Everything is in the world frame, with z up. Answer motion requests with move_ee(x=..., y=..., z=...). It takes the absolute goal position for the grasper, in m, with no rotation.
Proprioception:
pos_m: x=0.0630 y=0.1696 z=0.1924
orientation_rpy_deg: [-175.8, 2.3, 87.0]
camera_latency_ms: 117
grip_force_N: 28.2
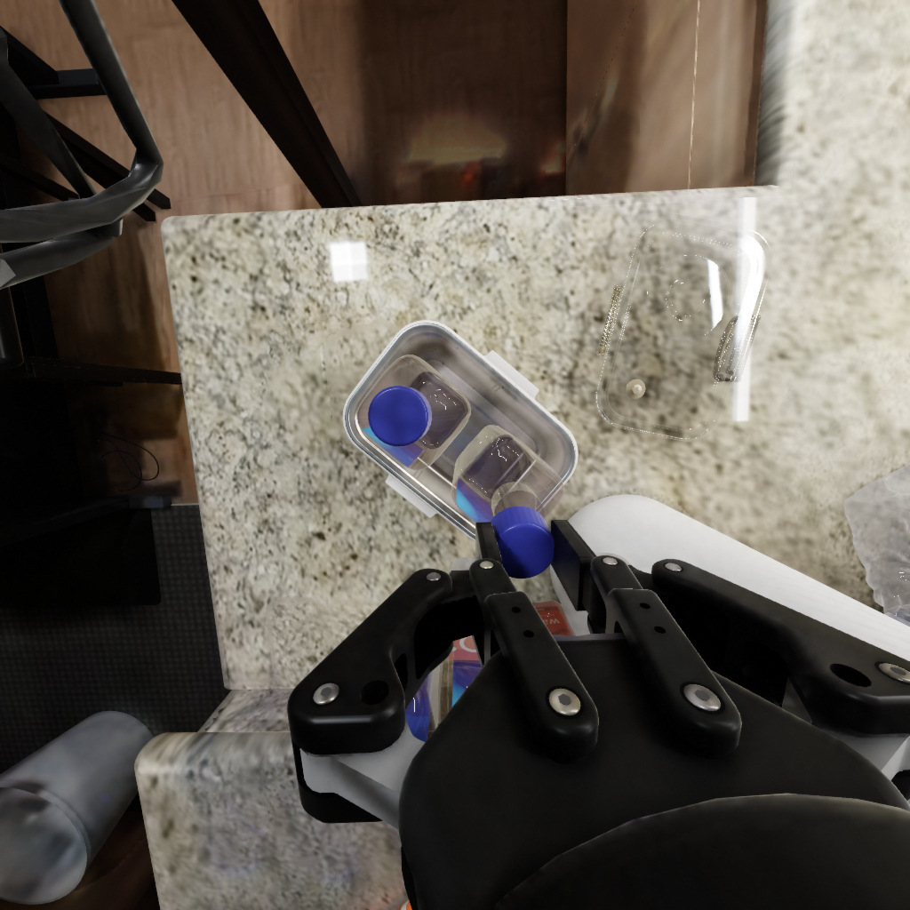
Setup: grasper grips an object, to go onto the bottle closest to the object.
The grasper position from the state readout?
x=0.0630 y=0.1696 z=0.1924
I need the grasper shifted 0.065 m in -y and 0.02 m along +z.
move_ee(x=0.0630, y=0.1046, z=0.2124)
